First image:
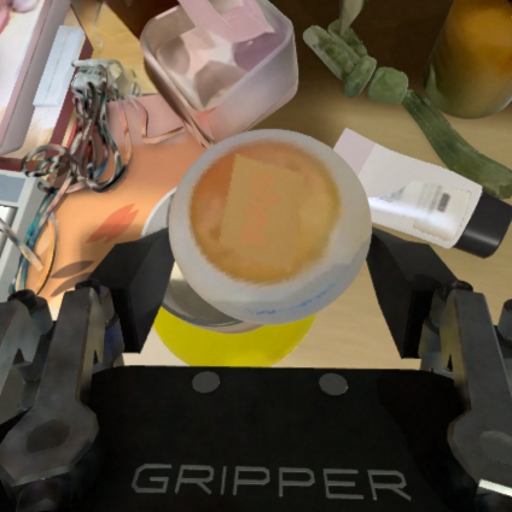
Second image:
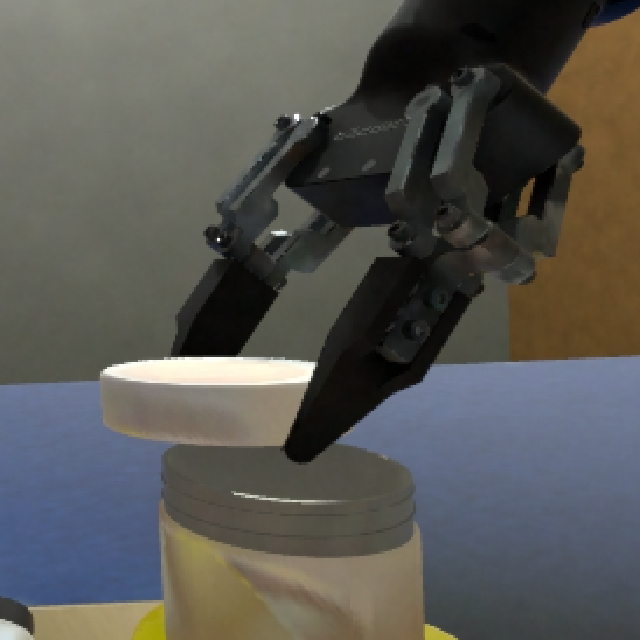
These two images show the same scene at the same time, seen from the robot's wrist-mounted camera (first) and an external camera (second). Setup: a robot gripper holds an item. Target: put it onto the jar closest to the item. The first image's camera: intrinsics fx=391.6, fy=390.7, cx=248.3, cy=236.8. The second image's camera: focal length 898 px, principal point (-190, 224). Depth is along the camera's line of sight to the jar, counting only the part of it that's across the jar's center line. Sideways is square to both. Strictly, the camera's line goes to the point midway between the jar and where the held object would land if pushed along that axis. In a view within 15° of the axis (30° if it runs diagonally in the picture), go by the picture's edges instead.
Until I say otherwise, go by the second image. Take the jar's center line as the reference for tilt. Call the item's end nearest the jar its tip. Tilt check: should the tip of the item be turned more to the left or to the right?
left
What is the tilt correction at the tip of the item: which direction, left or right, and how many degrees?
Left, 2°
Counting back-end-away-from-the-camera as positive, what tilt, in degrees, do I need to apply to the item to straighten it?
-4 degrees
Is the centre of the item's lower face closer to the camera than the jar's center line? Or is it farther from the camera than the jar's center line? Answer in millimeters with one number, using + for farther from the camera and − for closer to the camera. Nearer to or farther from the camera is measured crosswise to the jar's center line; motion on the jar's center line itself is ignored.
17.3
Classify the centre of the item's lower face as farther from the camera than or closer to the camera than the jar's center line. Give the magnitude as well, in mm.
17.3 mm farther
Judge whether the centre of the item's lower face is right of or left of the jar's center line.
Left
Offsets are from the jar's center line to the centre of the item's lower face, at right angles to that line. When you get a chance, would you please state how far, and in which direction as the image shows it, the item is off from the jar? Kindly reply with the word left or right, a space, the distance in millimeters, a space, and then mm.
left 14.7 mm
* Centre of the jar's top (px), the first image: (213, 245)
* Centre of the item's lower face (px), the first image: (268, 231)
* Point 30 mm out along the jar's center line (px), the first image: (194, 221)
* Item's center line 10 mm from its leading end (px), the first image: (268, 223)
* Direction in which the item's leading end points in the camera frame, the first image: [0.05, 0.27, 0.96]
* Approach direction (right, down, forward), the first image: [0.12, 0.28, 0.95]
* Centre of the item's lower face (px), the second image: (221, 422)
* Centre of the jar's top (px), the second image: (279, 464)
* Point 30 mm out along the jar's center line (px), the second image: (275, 358)
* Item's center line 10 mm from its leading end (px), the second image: (219, 389)
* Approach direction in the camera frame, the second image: [0.06, 1.00, 0.03]
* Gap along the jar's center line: 6.5 mm
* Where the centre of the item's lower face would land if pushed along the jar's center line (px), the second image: (222, 444)
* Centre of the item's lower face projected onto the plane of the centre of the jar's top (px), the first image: (270, 236)
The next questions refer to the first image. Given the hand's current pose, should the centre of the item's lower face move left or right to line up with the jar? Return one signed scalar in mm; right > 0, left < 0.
-21.4
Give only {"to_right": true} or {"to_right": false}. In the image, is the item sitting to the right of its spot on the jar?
{"to_right": true}
